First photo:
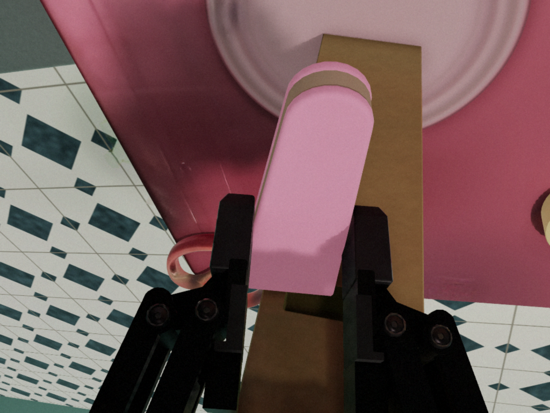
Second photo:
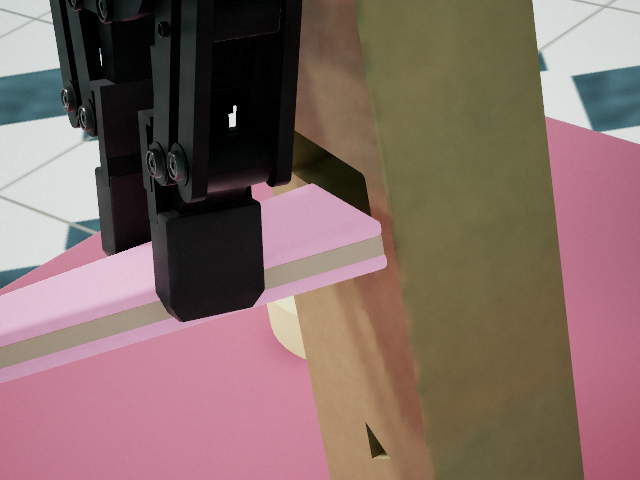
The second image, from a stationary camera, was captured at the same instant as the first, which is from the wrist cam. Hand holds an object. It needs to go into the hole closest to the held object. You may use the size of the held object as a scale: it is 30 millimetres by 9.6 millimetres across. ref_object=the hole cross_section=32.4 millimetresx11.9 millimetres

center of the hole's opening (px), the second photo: [326, 173]
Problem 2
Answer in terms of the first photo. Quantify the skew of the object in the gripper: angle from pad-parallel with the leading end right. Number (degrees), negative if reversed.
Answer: -1
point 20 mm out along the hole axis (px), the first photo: [344, 269]
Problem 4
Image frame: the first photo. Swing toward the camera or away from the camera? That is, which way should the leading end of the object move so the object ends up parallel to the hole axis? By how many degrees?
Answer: toward, 3°
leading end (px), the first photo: [285, 279]
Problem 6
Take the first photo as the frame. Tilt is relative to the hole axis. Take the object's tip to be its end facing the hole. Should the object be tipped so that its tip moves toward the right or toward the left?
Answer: Its tip should move toward the right.
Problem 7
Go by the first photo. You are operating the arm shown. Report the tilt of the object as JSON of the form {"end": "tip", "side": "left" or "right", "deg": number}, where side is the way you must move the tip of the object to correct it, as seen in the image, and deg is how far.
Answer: {"end": "tip", "side": "right", "deg": 5}
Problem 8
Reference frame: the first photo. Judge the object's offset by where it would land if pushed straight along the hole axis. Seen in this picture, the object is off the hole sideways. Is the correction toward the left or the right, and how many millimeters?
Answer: Toward the right, 16.9 mm
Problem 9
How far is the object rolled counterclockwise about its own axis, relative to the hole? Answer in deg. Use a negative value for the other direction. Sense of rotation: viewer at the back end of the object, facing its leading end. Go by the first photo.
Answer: 8
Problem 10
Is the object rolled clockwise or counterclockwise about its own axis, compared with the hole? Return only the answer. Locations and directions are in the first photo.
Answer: counterclockwise
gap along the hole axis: 4.9 mm
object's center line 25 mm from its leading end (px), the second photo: [231, 262]
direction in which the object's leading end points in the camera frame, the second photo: [0.90, -0.29, 0.33]
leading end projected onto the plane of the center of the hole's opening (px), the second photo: [372, 213]
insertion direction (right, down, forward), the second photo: [0.85, -0.38, 0.37]
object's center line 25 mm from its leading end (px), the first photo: [296, 238]
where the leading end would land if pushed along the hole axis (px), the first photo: [284, 286]
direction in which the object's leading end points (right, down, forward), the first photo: [-0.11, 0.57, 0.81]
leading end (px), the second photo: [351, 223]
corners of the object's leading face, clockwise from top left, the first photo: [239, 260], [332, 270], [332, 297], [236, 288]
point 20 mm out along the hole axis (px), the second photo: [239, 210]
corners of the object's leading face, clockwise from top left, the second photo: [315, 180], [381, 220], [389, 268], [323, 225]
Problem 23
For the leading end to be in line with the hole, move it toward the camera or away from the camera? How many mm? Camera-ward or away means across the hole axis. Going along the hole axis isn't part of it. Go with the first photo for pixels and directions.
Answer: toward, 2.1 mm
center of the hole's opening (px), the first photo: [335, 302]
